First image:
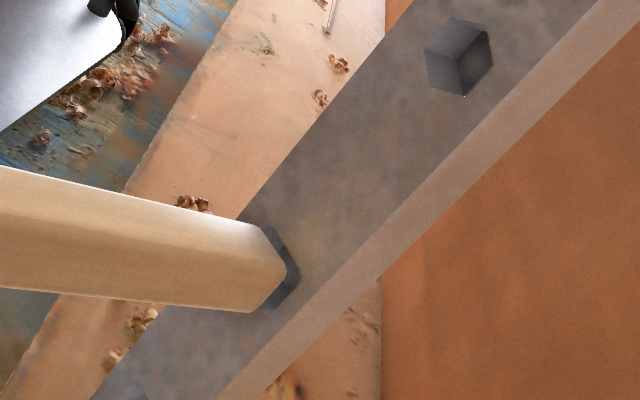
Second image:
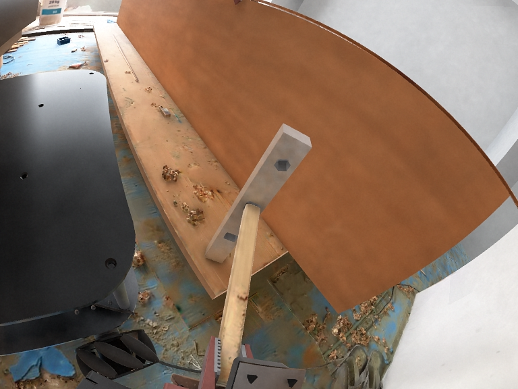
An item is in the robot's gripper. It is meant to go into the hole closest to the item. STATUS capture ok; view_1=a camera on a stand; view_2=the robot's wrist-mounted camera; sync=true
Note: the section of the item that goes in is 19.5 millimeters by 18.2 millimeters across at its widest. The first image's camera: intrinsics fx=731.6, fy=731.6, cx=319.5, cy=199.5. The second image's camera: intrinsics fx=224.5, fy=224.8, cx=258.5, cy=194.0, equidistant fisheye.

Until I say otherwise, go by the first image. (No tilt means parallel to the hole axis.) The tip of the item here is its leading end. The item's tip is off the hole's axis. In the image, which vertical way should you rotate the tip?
Up
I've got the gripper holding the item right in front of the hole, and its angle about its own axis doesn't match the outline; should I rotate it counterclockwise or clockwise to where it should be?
Rotate it 6° clockwise.
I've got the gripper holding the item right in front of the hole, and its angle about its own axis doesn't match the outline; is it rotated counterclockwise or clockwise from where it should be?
It's rotated 6° counterclockwise from where it should be.
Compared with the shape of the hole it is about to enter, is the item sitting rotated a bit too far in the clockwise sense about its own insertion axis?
No
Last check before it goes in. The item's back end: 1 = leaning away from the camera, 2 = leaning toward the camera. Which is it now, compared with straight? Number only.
2
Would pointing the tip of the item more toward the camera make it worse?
No
